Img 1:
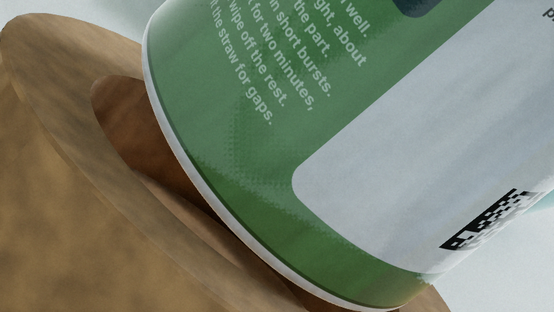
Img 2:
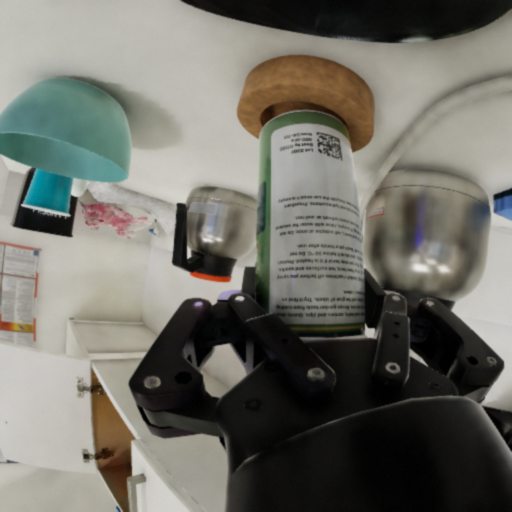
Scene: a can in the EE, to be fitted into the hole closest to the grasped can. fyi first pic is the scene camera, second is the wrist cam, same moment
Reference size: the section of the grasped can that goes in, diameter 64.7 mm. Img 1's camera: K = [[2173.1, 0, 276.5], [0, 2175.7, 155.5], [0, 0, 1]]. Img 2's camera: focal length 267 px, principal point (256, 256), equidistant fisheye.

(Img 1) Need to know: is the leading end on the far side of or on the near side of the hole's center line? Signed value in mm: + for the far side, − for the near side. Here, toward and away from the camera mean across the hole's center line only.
-1
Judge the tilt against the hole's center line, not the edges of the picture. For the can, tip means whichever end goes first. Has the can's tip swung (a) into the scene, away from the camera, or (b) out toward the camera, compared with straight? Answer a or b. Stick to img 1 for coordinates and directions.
a
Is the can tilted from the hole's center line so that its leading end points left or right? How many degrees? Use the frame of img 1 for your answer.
10° left
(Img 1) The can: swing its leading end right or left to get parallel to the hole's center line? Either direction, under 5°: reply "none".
Right
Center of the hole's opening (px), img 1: (247, 200)
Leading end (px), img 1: (278, 159)
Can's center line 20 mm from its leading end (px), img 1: (362, 88)
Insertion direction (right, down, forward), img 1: [-0.61, 0.75, 0.26]
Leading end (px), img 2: (304, 138)
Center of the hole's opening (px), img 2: (304, 127)
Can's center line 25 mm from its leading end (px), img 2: (305, 167)
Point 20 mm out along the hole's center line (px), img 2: (300, 150)
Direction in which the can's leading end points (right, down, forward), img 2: [0.03, -0.98, 0.21]
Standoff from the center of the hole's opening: 9 mm
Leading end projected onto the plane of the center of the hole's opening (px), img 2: (305, 127)
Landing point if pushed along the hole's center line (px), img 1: (245, 200)
